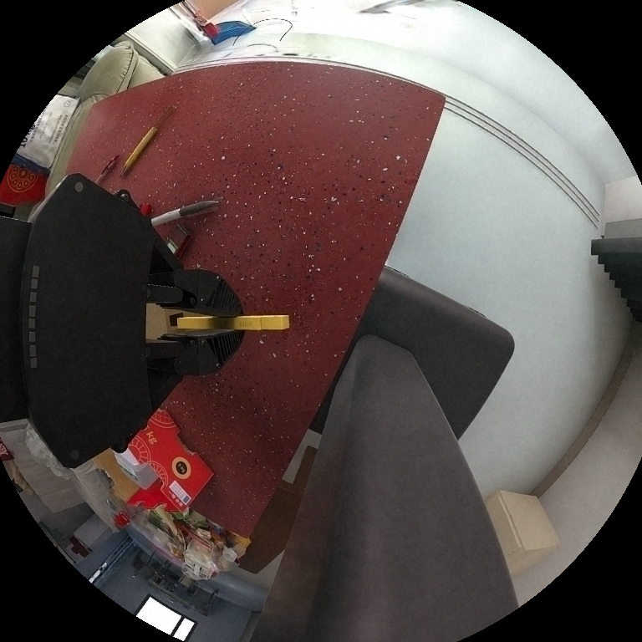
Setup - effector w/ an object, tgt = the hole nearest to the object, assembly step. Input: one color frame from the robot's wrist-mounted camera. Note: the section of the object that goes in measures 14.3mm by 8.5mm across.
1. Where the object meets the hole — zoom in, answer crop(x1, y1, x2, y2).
crop(160, 270, 260, 370)
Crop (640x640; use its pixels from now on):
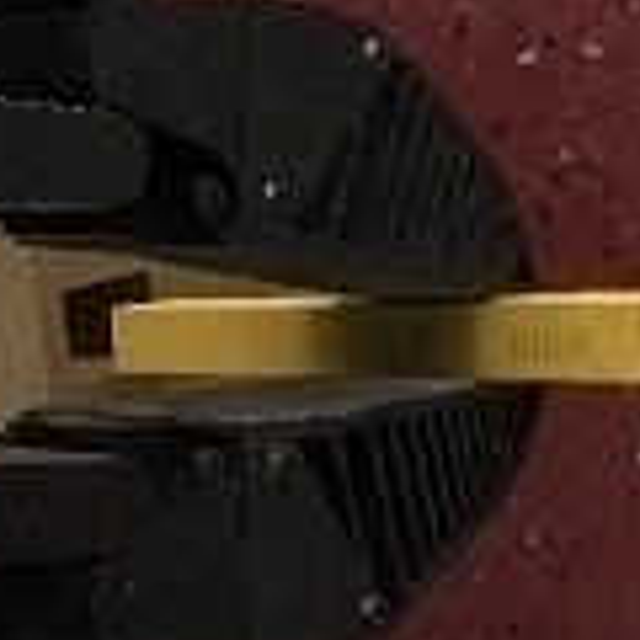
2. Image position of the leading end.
x=147, y=334
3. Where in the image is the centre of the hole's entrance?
x=112, y=326
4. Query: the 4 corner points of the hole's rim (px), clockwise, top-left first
x=60, y=291, x=148, y=269, x=160, y=358, x=74, y=386
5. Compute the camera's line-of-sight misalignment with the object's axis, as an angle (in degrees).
41
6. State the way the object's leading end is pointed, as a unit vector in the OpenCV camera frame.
[-0.96, 0.00, 0.28]
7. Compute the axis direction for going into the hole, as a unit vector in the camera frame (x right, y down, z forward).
[-0.98, 0.02, 0.18]
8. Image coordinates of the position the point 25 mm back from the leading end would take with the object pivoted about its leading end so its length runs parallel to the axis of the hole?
x=281, y=331
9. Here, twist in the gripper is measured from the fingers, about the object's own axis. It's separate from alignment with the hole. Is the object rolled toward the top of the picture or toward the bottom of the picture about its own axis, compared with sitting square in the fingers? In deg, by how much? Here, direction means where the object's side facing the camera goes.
7 deg down
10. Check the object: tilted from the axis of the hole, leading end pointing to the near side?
no
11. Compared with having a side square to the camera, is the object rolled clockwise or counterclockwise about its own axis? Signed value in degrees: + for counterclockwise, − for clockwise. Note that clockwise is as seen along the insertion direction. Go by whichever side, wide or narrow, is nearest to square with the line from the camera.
6
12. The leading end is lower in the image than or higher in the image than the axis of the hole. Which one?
lower
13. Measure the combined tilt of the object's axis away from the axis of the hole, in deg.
6
